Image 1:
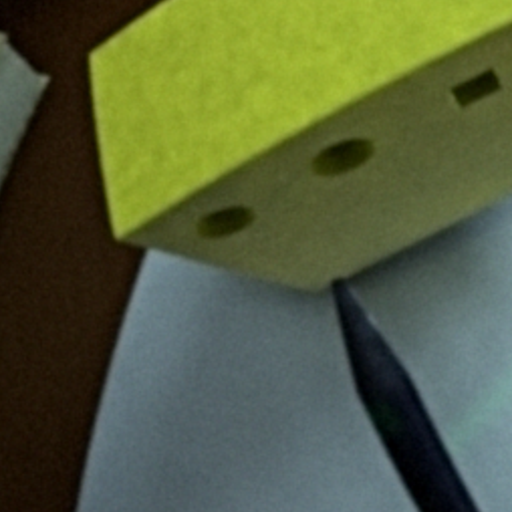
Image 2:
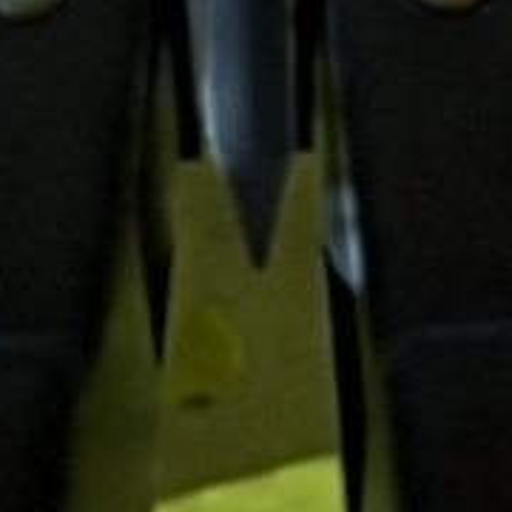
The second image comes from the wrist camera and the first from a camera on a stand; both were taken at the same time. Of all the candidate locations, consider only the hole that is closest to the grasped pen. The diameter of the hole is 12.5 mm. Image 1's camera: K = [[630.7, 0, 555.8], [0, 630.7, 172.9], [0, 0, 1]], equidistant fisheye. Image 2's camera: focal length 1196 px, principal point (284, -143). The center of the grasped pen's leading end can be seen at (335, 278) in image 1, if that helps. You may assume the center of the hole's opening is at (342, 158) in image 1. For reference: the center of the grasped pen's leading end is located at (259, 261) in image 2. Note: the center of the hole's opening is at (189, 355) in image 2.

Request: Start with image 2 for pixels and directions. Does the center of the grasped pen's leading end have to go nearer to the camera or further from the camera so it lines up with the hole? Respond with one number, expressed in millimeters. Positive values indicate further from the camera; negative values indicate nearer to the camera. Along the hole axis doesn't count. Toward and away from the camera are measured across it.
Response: -1.1
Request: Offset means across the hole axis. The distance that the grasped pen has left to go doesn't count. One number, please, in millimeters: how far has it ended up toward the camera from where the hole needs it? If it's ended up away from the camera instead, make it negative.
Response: -1.1 mm
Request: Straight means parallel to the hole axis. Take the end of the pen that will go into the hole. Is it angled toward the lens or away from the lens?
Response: Toward the lens
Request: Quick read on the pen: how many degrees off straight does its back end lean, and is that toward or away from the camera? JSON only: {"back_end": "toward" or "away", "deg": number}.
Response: {"back_end": "away", "deg": 13.8}
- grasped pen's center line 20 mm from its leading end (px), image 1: (384, 387)
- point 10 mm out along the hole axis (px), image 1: (361, 207)
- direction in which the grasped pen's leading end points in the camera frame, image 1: [-0.40, -0.91, 0.05]
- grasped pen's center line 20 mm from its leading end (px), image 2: (256, 124)
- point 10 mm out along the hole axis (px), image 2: (185, 317)
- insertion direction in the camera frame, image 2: [0.00, 0.73, 0.68]
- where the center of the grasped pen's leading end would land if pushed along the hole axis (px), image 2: (261, 339)
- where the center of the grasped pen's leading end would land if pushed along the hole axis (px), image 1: (300, 180)
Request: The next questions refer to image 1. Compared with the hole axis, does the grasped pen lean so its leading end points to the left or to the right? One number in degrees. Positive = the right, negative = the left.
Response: -1.4
